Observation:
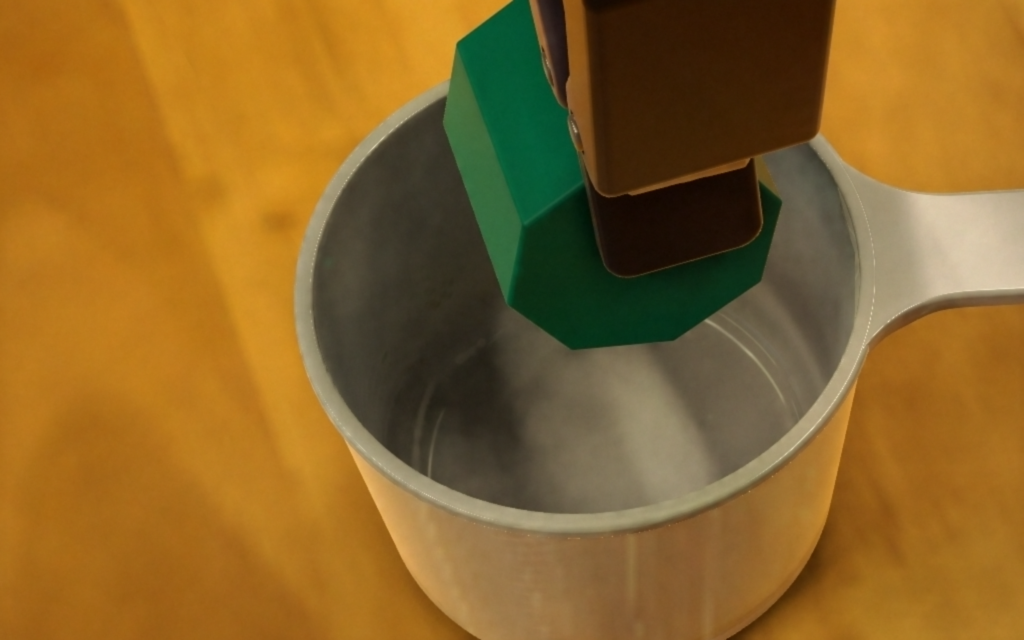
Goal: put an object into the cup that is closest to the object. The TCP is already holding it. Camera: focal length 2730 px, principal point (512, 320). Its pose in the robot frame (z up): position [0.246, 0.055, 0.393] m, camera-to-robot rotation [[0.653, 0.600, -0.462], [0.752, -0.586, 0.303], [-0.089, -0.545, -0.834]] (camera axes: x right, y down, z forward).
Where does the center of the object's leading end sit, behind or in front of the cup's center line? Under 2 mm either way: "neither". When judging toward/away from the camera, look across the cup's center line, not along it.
neither
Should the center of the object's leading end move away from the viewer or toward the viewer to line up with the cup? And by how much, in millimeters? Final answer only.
Away, 0.9 mm
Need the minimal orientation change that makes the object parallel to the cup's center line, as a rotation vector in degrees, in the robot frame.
[17, -1, 0]
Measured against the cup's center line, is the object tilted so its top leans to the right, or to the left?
Right
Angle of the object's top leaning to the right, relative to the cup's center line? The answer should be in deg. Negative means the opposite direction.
15
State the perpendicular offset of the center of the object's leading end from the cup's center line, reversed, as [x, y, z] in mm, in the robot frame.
[-1.1, -0.1, 0.0]
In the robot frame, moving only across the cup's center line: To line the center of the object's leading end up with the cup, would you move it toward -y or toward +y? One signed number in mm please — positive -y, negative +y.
0.1
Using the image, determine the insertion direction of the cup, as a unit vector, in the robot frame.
[0.00, 0.00, -1.00]
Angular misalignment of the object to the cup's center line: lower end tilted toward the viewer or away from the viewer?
Toward
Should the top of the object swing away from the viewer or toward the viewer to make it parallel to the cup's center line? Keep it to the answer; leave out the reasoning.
Toward
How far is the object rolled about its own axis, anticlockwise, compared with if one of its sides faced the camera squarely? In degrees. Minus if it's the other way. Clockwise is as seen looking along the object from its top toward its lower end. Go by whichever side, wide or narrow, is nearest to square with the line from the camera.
26
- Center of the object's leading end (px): (586, 254)
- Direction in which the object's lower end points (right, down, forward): [-0.15, 0.68, 0.71]
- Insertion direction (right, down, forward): [0.09, 0.54, 0.83]
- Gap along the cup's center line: 6.0 mm
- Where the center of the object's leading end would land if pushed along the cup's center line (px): (589, 276)
